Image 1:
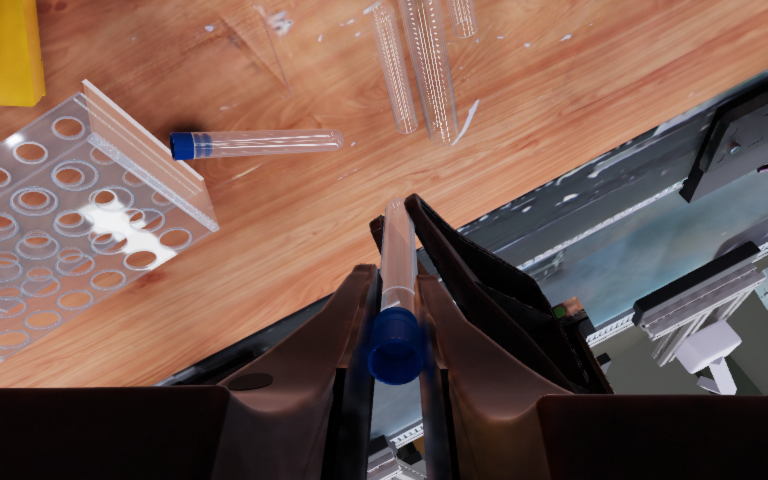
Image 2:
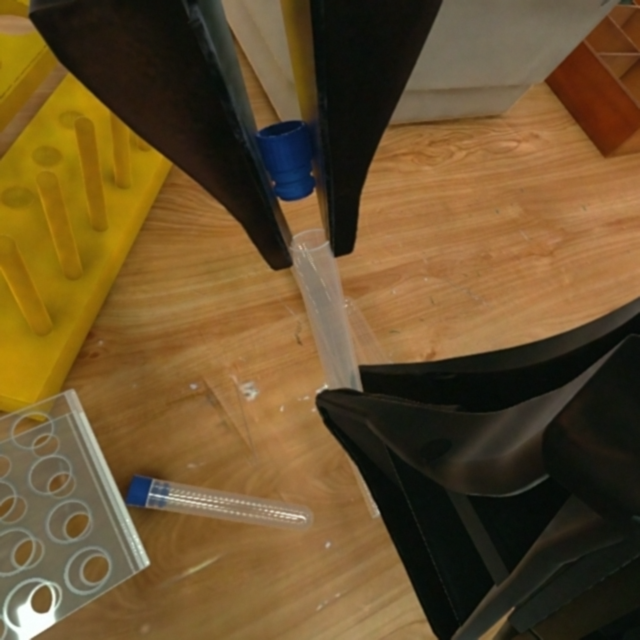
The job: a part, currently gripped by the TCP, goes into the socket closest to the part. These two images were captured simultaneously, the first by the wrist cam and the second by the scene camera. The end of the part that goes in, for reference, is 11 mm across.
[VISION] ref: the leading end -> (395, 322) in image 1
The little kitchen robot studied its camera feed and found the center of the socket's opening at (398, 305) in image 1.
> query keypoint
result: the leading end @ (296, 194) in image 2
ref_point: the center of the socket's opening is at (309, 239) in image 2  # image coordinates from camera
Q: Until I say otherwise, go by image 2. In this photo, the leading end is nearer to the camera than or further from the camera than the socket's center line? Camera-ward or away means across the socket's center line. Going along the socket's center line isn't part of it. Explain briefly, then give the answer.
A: Image 2: leading end at (296, 194), socket at (309, 239)
Image 1: leading end at (395, 322), socket at (398, 305)
Let g be the gap along the axis, d the offset away from image 2's camera, and s the offset to the right in image 2
s ≈ -0.6 mm
In image 2 it looks 12.3 mm out along the axis: 0.9 g + 0.44 d = 12.3
In image 1 it looks 4.2 mm out along the axis: 0.52 g - 0.85 d = 4.2
Solving: g = 12.4 mm, d = 2.6 mm
Final answer: Further
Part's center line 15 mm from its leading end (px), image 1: (395, 358)
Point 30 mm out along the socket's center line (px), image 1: (397, 375)
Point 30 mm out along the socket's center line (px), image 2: (282, 127)
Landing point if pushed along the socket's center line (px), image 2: (306, 236)
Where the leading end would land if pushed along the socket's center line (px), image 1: (396, 297)
